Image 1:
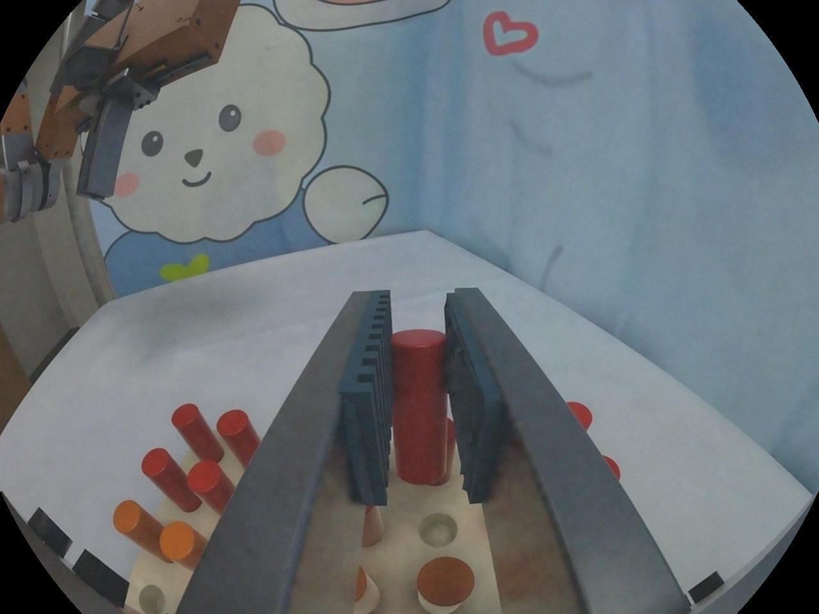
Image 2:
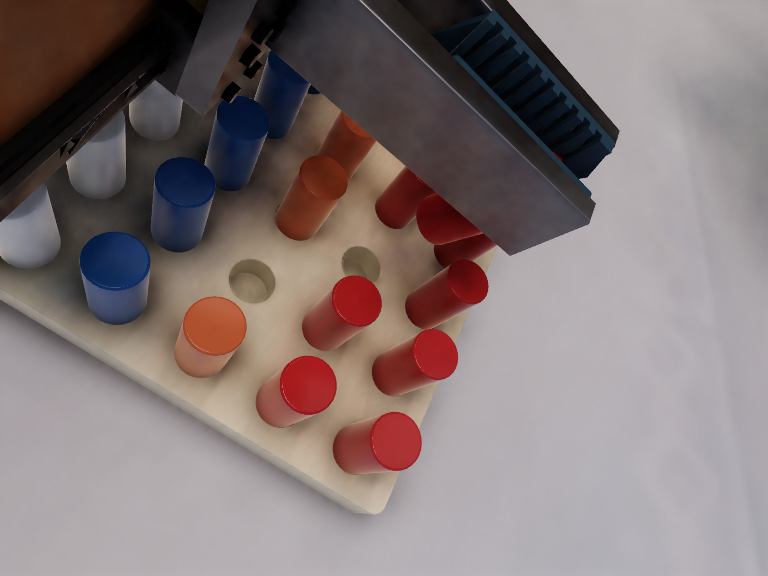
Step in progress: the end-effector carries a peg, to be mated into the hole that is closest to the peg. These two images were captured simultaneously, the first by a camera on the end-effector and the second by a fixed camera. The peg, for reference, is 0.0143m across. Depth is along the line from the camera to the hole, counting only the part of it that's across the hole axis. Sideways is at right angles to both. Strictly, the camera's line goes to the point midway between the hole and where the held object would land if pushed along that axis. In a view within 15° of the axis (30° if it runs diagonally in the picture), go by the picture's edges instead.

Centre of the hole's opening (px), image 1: (437, 529)
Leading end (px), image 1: (420, 469)
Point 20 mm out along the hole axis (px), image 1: (439, 508)
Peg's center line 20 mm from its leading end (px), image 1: (419, 411)
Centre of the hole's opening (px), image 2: (361, 265)
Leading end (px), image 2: (433, 221)
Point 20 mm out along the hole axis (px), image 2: (386, 241)
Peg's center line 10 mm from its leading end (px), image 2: (459, 212)
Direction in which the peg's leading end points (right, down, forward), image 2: [-0.64, 0.14, 0.76]
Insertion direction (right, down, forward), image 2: [-0.41, 0.33, 0.85]
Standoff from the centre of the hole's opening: 34 mm
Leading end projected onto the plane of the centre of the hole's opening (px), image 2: (384, 264)
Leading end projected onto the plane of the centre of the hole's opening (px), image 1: (422, 514)
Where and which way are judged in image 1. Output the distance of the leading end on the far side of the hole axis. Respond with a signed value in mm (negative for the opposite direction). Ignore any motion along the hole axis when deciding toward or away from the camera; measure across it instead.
+6
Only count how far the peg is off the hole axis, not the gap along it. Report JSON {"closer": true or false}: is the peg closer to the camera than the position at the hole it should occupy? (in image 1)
{"closer": false}
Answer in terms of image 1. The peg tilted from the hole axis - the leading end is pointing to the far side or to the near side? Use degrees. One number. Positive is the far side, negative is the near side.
-18
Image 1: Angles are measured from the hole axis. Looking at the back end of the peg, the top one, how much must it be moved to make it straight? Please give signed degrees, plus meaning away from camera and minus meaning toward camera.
-18°
